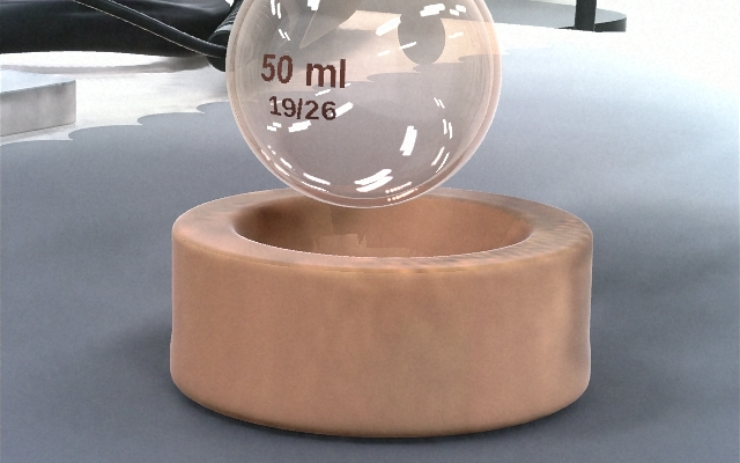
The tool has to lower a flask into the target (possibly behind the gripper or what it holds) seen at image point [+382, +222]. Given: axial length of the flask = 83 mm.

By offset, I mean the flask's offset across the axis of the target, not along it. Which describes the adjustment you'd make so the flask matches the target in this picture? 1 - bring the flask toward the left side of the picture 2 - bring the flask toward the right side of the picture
2
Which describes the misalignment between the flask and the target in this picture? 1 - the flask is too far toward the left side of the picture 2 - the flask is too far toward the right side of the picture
1
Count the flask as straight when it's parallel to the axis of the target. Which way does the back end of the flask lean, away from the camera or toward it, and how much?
Toward the camera, 2 degrees.
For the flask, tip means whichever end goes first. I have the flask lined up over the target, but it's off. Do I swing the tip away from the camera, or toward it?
Toward the camera.
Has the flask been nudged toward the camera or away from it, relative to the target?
Toward it
